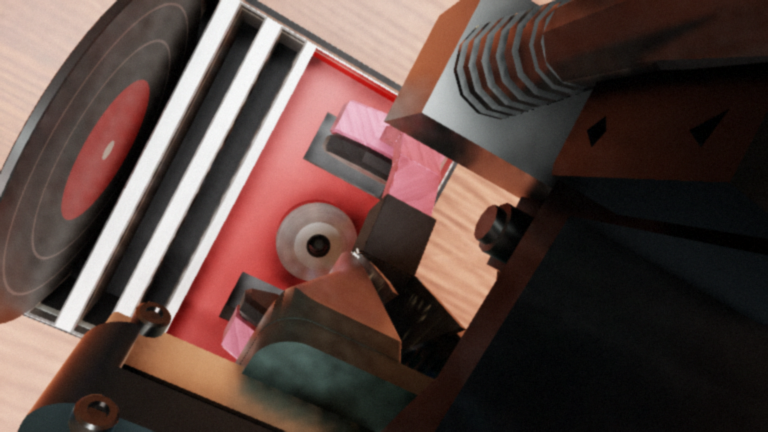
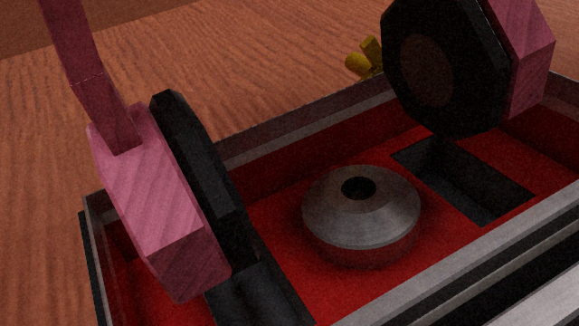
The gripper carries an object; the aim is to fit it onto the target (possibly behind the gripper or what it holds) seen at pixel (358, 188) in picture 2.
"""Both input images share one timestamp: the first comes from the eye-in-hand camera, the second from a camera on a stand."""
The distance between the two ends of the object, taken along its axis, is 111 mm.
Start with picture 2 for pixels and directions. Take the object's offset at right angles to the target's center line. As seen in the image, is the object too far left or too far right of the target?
Too far left
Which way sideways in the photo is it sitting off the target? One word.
left
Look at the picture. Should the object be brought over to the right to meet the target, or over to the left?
right
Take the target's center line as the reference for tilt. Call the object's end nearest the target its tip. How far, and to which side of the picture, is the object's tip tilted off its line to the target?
2.3° to the right
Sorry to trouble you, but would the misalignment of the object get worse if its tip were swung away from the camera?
Yes
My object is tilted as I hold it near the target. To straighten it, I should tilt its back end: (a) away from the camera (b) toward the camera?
a
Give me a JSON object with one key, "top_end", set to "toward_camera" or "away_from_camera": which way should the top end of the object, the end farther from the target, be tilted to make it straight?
{"top_end": "away_from_camera"}
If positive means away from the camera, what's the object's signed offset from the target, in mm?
-3.4 mm
